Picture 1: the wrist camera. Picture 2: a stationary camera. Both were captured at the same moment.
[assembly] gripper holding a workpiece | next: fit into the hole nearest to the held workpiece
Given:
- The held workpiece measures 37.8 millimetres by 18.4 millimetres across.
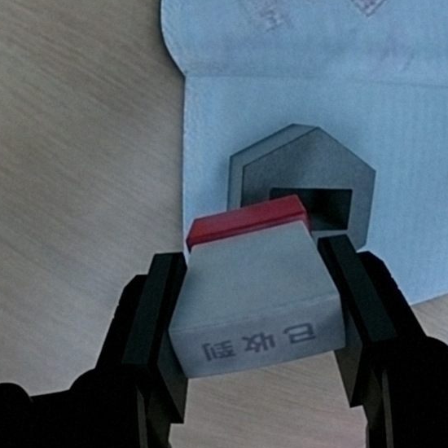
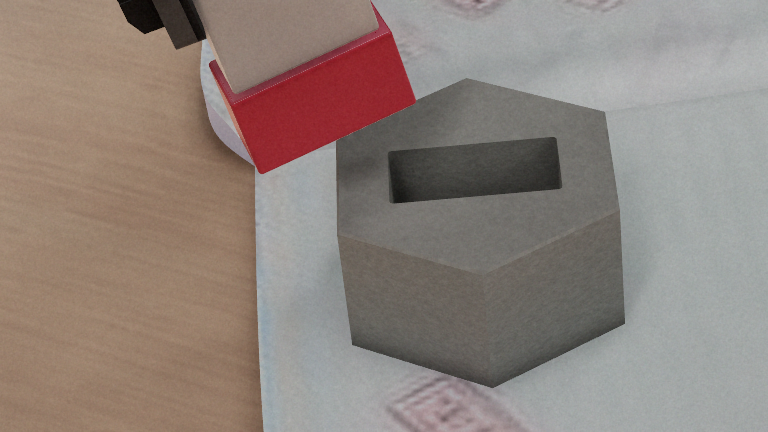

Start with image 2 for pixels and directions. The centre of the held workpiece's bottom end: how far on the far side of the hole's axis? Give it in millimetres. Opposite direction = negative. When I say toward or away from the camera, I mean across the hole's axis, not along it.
-0.9

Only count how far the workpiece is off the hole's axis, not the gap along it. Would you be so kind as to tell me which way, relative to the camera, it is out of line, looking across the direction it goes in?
Toward the camera

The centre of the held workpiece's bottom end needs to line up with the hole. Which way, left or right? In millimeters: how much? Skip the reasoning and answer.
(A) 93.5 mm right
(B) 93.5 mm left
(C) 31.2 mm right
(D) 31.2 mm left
C

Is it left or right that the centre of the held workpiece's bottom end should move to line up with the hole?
right

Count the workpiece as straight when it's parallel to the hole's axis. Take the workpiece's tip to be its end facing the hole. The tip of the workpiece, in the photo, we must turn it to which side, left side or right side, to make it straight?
left

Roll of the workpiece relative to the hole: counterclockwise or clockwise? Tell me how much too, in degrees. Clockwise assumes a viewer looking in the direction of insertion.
counterclockwise, 18°

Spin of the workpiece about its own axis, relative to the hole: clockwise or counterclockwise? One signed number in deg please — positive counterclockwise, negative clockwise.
+18

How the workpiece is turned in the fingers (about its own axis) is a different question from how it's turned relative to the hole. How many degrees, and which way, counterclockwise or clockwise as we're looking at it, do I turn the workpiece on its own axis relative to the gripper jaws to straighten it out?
8 degrees clockwise

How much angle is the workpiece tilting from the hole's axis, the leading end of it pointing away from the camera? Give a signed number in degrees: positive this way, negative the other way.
+2

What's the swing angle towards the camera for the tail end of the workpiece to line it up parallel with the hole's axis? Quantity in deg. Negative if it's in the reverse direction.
-2
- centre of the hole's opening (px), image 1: (311, 210)
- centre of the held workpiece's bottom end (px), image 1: (250, 230)
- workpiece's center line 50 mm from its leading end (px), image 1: (255, 304)
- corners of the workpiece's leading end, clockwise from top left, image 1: (192, 218), (296, 193), (306, 240), (206, 263)
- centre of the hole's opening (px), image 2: (473, 169)
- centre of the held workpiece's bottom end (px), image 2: (326, 118)
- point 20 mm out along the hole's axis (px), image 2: (467, 98)
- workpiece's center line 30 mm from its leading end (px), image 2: (285, 13)
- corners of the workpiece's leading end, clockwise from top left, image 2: (236, 132), (390, 61), (418, 104), (260, 177)
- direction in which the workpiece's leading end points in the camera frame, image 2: [0.28, 0.72, 0.64]
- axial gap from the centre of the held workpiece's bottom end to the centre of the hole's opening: 19.7 mm
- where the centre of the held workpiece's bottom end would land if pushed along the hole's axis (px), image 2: (336, 188)
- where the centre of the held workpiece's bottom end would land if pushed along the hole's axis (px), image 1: (240, 214)
